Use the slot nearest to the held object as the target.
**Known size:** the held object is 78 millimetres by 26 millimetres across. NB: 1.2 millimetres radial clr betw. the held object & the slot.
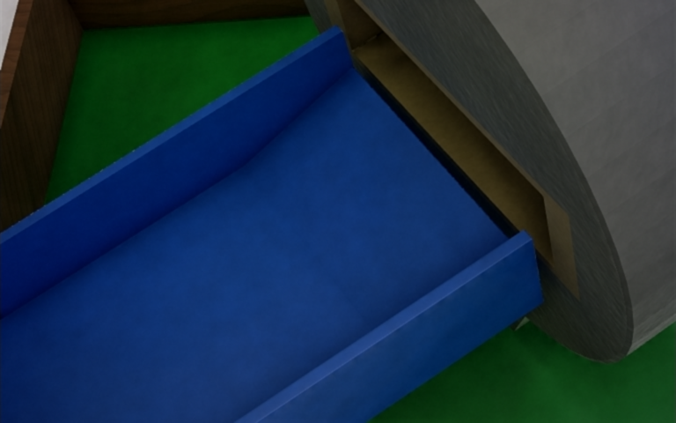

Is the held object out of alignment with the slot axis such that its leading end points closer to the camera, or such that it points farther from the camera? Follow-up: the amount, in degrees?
0.0°

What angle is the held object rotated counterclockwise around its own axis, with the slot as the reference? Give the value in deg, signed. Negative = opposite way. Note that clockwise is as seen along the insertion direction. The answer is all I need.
0.9

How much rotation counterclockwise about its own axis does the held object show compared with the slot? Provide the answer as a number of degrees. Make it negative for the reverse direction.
0.9

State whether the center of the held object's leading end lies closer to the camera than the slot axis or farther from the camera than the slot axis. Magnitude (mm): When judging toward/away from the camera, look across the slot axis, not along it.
farther, 9.6 mm

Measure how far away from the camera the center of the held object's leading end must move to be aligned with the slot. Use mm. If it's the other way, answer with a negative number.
-9.6

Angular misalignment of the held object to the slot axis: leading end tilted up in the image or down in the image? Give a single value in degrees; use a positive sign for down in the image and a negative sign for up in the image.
0.9

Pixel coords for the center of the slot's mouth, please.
(437, 116)

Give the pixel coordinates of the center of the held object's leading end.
(436, 158)

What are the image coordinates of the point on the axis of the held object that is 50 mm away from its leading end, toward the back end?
(252, 277)

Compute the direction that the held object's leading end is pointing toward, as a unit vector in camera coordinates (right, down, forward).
[0.83, -0.54, 0.16]

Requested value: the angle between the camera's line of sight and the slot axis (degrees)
75.6°

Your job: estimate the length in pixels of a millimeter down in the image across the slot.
4.5

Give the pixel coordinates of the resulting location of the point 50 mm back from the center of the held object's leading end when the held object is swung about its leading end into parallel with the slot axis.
(254, 280)

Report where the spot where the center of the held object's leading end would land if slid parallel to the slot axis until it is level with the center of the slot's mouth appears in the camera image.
(447, 150)

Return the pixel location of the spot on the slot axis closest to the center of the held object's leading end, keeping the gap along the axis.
(426, 124)
